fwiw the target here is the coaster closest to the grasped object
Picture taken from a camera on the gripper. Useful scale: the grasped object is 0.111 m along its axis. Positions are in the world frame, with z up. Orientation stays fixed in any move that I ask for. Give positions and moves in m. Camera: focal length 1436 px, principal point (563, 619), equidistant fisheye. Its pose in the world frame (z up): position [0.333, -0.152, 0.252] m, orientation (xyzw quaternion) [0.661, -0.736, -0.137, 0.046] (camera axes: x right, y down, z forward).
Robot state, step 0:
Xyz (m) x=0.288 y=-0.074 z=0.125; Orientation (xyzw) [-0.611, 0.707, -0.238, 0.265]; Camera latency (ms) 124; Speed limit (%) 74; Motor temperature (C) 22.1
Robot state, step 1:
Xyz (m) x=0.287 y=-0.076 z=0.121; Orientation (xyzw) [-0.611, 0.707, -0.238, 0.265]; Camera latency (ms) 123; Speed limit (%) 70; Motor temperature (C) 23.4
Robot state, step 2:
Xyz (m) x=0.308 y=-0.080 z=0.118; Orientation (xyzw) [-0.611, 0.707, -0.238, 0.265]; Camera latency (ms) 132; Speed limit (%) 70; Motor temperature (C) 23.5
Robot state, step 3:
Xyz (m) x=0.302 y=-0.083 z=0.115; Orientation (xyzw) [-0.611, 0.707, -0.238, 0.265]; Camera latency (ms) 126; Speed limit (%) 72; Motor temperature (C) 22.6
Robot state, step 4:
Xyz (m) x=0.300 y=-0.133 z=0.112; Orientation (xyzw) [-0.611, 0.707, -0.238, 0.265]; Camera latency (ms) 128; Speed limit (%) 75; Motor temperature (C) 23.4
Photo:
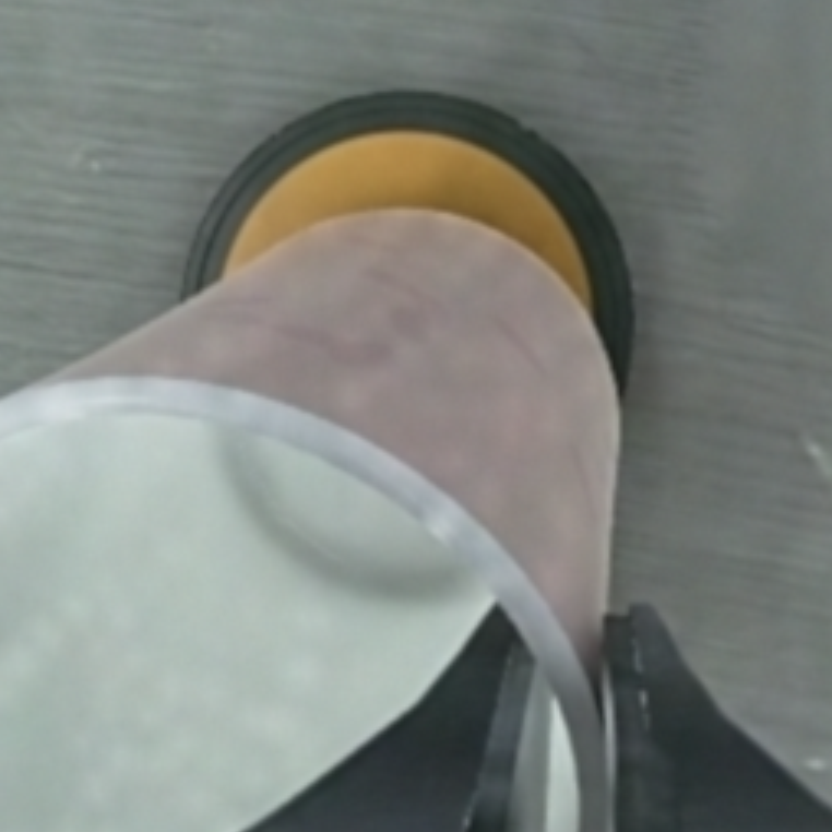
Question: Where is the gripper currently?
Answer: x=0.300 y=-0.133 z=0.112
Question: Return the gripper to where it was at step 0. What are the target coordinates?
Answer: x=0.288 y=-0.074 z=0.125
